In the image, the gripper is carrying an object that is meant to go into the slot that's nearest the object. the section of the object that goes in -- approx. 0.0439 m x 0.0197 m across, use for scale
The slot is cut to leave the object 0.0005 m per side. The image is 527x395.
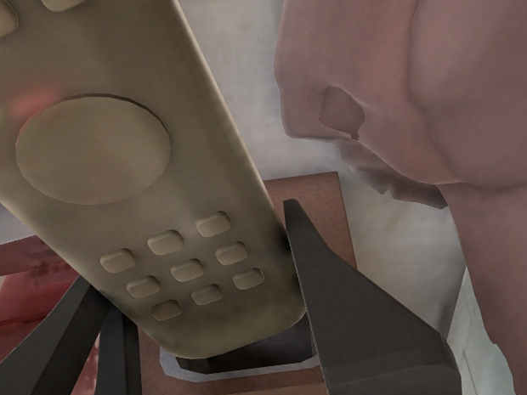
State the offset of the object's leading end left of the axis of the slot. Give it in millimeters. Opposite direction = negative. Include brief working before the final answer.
Leading end at [246, 325], slot at [251, 337]
Gap along the axis ≈ 6.7 mm
Pushed straight in, it lands at [249, 338]
Its miss has a component of 1.9 px left
Scale that way ≈ 3.41 px/mm
Offset = 1.9 / 3.41 = 0.6 mm
Final answer: +0.6
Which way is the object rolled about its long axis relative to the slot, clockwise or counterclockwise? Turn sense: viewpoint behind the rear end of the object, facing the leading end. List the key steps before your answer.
Across its leading end, its midline runs from [201, 342] to [291, 309]
Matched to the slot, that would run from [201, 336] to [292, 315]
So it's rolled about 8° counterclockwise
Final answer: counterclockwise
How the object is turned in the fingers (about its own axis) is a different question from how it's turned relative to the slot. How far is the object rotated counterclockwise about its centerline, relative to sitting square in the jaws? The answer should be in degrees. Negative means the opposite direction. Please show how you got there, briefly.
Across its leading end, its midline runs from [201, 342] to [291, 309]
Square in the fingers, that would run from [201, 338] to [292, 312]
So it's rolled about 5° counterclockwise
Final answer: +5
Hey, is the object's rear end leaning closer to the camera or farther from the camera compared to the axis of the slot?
closer
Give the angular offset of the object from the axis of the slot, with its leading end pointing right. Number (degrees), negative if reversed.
+12
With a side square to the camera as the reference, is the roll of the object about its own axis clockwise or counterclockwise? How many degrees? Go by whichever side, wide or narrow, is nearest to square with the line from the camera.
20 deg clockwise
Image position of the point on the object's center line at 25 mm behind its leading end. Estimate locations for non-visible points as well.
[216, 285]
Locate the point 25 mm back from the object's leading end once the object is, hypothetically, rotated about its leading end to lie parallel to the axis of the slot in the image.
[234, 273]
